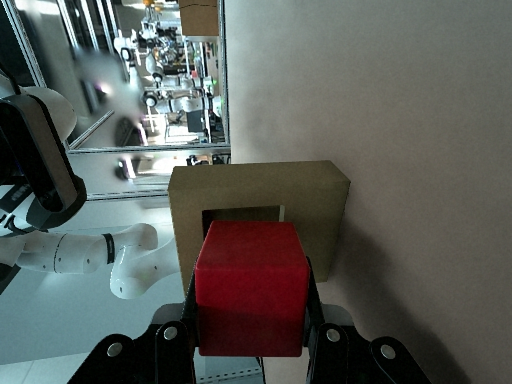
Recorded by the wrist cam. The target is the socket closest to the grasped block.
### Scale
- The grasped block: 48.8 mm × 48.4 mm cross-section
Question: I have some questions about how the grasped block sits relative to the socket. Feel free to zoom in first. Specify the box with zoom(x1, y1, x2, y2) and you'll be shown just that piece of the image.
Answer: zoom(140, 144, 380, 384)
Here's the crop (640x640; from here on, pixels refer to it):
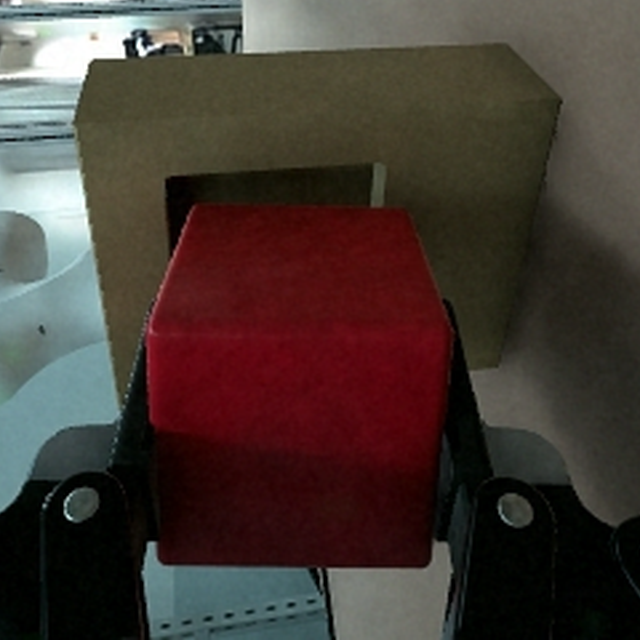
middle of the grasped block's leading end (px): (298, 299)
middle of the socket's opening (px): (276, 257)
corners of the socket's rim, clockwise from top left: (161, 176), (386, 162), (370, 323), (176, 343)
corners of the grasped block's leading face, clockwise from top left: (191, 200), (409, 204), (395, 390), (196, 387)
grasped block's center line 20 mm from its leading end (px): (298, 351)
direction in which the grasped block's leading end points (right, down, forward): [-0.01, -0.29, 0.96]
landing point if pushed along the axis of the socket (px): (290, 262)
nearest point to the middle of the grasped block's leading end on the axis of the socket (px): (283, 294)

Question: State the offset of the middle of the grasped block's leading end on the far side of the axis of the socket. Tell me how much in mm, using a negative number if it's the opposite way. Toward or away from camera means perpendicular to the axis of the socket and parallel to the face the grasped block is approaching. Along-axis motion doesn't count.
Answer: 2.7

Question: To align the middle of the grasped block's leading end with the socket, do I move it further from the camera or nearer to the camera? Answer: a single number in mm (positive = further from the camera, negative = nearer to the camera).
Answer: -2.7

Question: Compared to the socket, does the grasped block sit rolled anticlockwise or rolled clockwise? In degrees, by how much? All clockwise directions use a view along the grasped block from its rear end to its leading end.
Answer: 1° clockwise

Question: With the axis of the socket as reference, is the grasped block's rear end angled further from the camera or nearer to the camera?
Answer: nearer

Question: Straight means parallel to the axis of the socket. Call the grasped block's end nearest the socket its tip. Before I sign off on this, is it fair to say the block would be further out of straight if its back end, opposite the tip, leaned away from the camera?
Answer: No

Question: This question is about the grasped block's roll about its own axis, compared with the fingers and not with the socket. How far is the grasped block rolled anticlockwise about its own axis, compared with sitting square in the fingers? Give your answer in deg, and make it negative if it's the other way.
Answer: 0
